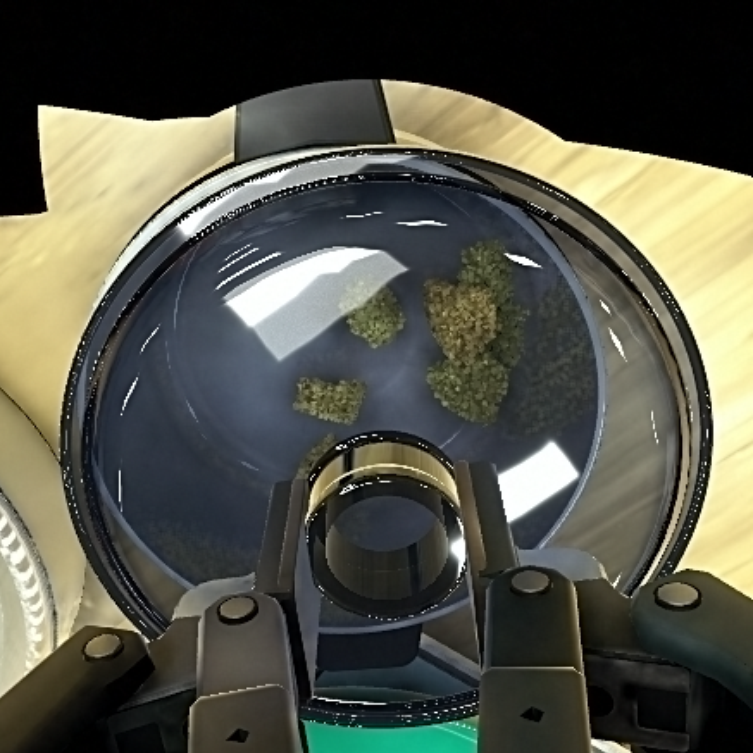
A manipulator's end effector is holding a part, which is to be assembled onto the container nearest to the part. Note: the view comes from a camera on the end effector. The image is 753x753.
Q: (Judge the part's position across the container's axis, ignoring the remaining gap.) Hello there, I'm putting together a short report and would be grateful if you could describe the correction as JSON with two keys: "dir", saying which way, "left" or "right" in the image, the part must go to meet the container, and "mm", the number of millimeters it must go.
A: {"dir": "left", "mm": 8.6}

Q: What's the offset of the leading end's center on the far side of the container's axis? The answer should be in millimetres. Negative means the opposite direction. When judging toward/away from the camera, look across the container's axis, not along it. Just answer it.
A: -7.9

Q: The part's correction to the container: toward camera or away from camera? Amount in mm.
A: Away from camera, 7.9 mm.

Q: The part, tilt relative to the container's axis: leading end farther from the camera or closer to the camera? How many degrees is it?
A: 0°

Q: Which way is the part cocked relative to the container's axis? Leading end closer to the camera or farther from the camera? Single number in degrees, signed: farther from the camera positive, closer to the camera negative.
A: 0
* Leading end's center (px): (381, 472)
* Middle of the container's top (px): (339, 420)
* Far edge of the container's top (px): (348, 635)
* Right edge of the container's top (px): (609, 410)
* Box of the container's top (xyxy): [74, 148, 608, 635]
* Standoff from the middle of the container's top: 41.4 mm
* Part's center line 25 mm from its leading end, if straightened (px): (386, 541)
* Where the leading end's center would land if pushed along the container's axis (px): (375, 388)
